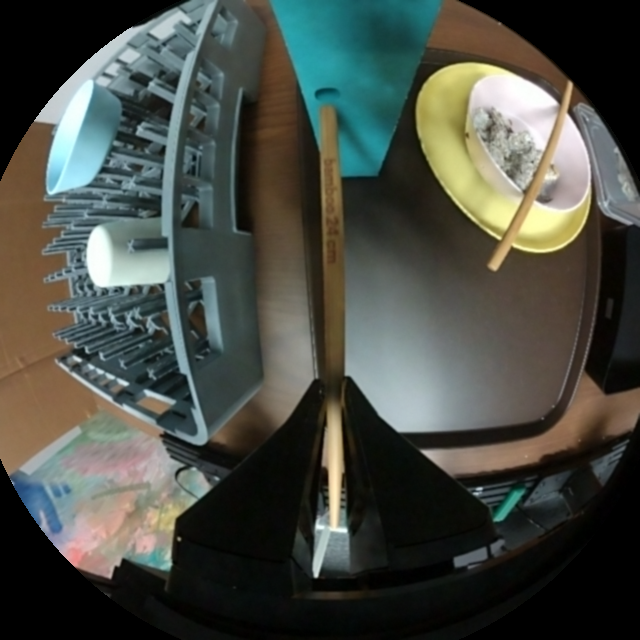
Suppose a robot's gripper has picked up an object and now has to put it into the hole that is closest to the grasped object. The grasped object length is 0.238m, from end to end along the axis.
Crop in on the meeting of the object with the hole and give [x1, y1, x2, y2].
[270, 60, 370, 160]
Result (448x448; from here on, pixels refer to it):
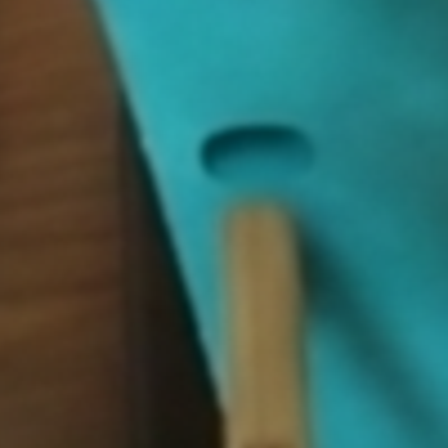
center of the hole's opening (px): [257, 155]
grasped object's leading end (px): [258, 214]
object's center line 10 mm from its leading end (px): [262, 290]
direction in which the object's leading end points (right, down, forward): [-0.03, -0.98, -0.20]
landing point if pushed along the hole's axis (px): [257, 204]

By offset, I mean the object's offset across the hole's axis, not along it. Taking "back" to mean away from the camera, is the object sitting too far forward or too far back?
too far back

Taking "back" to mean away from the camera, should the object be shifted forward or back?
forward
